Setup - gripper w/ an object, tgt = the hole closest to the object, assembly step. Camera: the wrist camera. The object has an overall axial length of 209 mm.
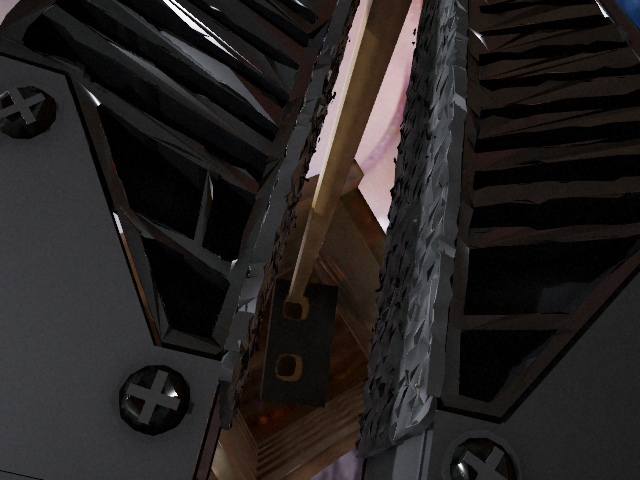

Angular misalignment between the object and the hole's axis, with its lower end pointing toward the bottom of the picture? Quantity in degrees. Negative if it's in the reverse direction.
+10
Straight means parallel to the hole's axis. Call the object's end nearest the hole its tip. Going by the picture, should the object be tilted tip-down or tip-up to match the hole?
tip-up
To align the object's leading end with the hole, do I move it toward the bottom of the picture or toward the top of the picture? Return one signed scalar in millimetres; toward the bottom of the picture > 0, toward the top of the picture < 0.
+3.5
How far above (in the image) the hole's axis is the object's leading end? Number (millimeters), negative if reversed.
+3.5
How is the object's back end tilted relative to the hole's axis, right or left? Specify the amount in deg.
1 degree right
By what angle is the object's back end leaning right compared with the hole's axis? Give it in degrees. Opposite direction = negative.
+1
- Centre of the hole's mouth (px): (296, 307)
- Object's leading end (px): (294, 297)
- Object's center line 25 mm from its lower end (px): (300, 279)
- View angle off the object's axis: 15 degrees
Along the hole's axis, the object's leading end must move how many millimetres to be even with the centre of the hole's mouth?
Hard to tell from nearly end-on: about 0 to 22 mm. A look from the side would help.
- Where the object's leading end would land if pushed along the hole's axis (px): (294, 297)
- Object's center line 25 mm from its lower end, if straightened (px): (298, 291)
